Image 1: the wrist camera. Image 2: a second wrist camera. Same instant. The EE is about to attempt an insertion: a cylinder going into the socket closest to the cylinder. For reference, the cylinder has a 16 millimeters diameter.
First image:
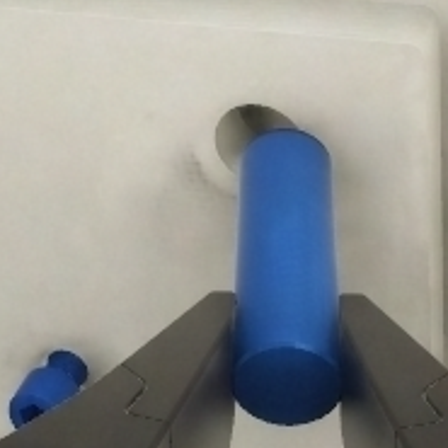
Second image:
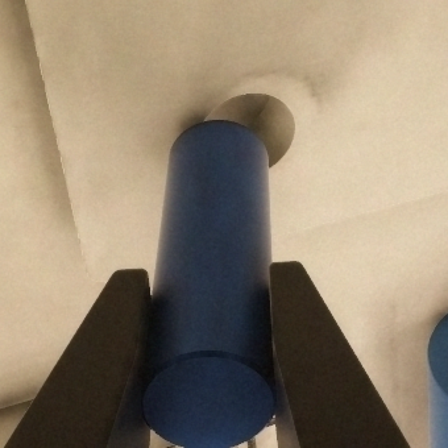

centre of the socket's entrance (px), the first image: [259, 146]
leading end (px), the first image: [285, 164]
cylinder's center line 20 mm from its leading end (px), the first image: [286, 243]
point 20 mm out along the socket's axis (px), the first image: [226, 213]
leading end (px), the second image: [218, 160]
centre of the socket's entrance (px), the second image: [246, 137]
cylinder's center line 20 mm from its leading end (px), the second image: [215, 240]
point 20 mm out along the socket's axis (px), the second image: [282, 212]
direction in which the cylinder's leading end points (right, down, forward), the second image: [-0.05, -0.44, 0.89]
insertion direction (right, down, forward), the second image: [-0.31, -0.47, 0.82]
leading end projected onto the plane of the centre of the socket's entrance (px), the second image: [212, 144]
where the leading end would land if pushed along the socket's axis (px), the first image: [291, 150]
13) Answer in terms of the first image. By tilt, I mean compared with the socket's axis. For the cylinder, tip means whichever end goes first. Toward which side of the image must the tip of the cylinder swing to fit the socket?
Right
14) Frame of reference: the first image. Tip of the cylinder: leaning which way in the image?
Left
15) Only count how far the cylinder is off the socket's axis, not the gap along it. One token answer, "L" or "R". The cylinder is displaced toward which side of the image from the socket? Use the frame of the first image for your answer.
R
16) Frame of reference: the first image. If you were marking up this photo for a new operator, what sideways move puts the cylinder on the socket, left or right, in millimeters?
Left, 5.4 mm
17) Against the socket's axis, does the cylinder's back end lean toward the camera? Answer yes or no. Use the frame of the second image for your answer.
yes
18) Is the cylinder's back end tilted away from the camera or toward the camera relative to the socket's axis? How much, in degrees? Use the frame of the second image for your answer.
7.6° toward
